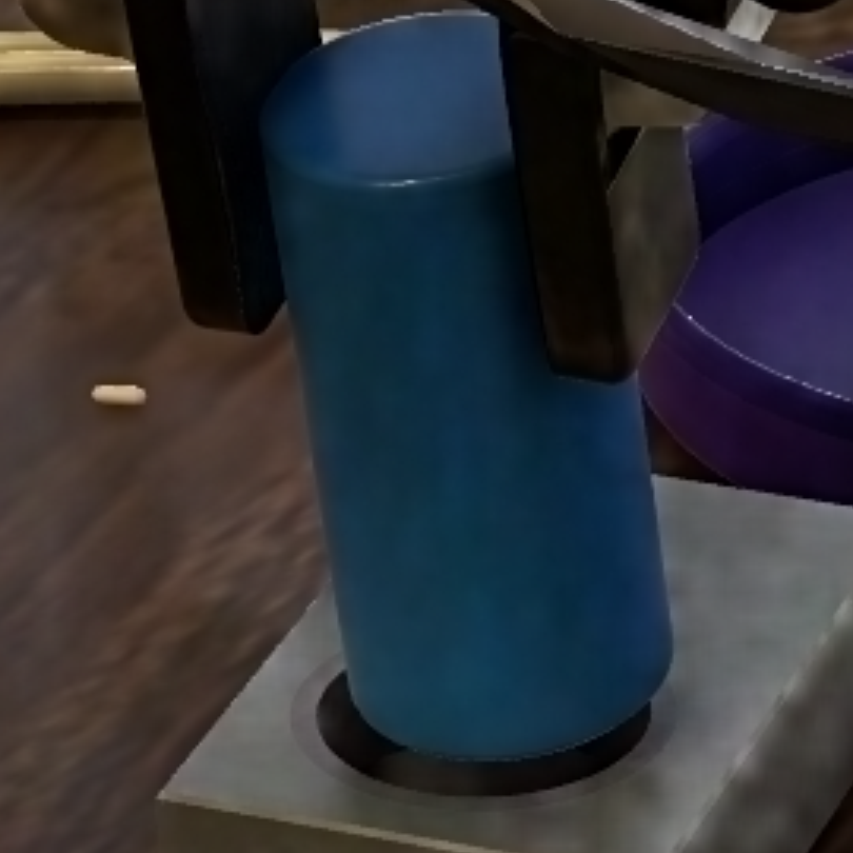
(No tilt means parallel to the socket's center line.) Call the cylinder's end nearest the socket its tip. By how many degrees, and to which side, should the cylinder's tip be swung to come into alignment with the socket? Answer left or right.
6.1 degrees, left
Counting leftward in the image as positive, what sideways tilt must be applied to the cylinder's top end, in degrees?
-6.1°
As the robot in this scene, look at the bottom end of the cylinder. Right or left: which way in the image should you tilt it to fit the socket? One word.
left
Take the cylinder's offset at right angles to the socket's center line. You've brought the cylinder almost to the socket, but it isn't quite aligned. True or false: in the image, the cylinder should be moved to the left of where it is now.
True
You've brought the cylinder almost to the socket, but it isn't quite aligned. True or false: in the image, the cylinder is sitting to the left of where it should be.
False
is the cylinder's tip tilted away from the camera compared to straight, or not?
yes
